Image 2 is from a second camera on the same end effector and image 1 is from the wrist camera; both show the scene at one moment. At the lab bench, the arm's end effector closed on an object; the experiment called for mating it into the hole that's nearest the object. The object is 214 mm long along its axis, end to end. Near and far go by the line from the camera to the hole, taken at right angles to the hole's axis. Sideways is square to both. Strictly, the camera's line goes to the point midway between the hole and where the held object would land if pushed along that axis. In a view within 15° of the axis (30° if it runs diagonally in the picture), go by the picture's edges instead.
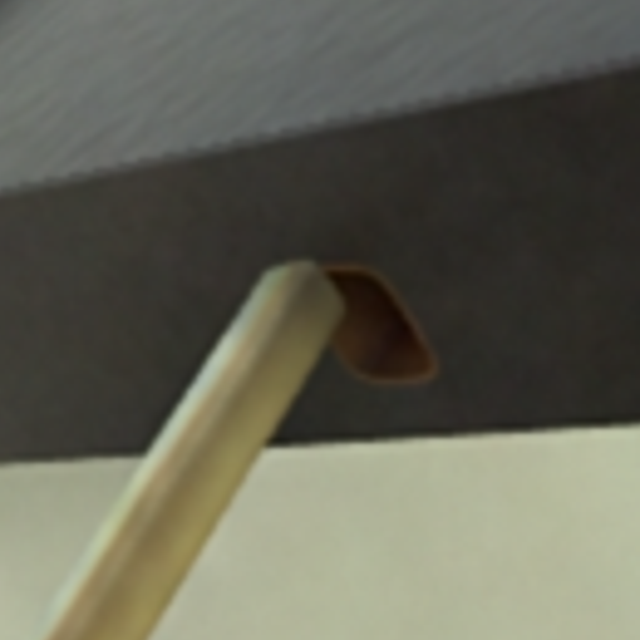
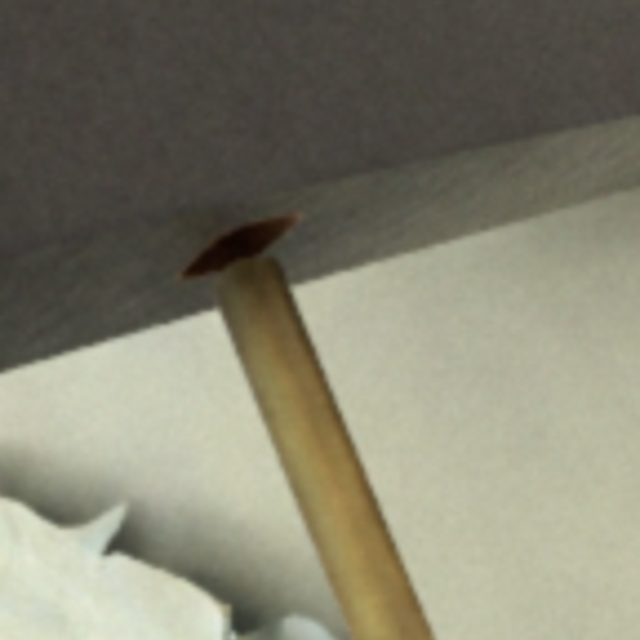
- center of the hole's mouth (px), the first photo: (366, 325)
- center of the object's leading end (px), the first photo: (306, 290)
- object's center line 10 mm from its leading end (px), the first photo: (228, 415)
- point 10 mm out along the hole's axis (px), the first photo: (264, 445)
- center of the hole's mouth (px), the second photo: (239, 246)
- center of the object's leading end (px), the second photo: (243, 271)
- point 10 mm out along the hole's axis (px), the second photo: (306, 378)
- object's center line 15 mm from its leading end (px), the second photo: (321, 465)
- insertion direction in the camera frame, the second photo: [-0.46, -0.87, 0.15]
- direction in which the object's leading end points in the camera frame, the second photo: [-0.39, -0.87, 0.31]
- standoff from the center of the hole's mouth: 0.7 mm
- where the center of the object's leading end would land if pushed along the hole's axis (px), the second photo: (239, 262)
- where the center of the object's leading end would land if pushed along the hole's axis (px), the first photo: (313, 282)

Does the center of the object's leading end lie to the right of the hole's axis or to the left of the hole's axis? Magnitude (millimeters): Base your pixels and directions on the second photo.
0.5 mm left

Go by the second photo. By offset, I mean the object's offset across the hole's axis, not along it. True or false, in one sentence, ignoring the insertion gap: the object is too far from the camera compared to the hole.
True, it is too far from the camera.

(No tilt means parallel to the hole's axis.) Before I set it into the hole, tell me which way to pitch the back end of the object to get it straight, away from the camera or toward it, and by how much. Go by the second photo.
Away from the camera by 9°

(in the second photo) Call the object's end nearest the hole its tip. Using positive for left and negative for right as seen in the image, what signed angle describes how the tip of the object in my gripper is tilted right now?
-5°

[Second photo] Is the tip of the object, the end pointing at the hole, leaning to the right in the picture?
Yes
